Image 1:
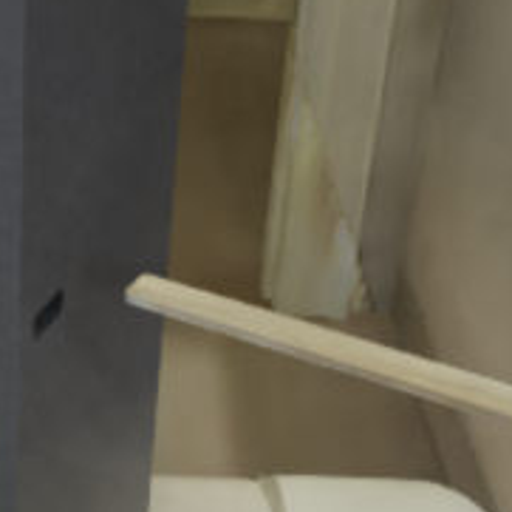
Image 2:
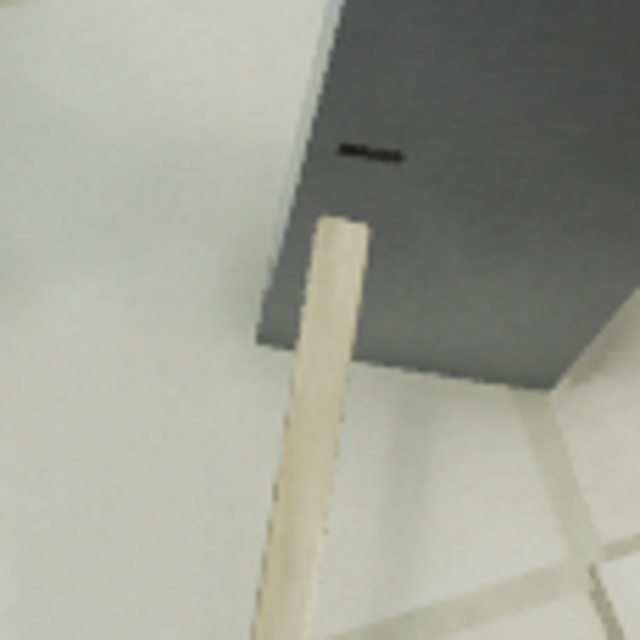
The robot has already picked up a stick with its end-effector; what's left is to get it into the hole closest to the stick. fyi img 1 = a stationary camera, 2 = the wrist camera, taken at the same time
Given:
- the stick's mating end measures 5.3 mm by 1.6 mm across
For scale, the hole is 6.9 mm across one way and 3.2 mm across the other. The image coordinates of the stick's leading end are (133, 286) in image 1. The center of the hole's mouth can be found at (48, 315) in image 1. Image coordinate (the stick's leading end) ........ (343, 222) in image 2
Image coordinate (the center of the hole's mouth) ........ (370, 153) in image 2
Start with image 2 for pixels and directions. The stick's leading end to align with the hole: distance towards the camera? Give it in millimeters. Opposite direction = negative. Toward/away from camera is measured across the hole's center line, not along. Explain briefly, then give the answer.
Image 2: leading end at (343, 222), hole at (370, 153)
Image 1: leading end at (133, 286), hole at (48, 315)
Let g be the gap along the axis, d the offset away from image 2's camera, and s the offset to the right in image 2
s ≈ -1.6 mm
In image 2 it looks 6.9 mm out along the axis: 0.93 g + 0.36 d = 6.9
In image 1 it looks -5.5 mm across the axis (down is positive): 0.73 d - 0.68 s = -5.5
Solving: g = 10.9 mm, d = -9.0 mm
=> -9.0
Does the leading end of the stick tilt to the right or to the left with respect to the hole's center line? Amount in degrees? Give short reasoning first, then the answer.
Leading end at (343, 222)
30 mm back along its center line: (293, 526)
If it were straight, that would be at (297, 526)
The difference has a component of 3.8 px to the left
At about 10.95 px/mm, that's 3.8 / 10.95 = 0.3 mm
Its back end leans asin(0.3 / 30) = 1° that way, so its leading end points to the right
=> Right, 1°
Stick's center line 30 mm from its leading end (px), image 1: (424, 386)
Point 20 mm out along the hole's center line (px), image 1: (217, 372)
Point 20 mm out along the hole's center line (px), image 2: (342, 339)
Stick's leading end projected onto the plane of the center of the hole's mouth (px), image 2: (359, 118)
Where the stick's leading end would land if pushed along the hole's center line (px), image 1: (40, 256)
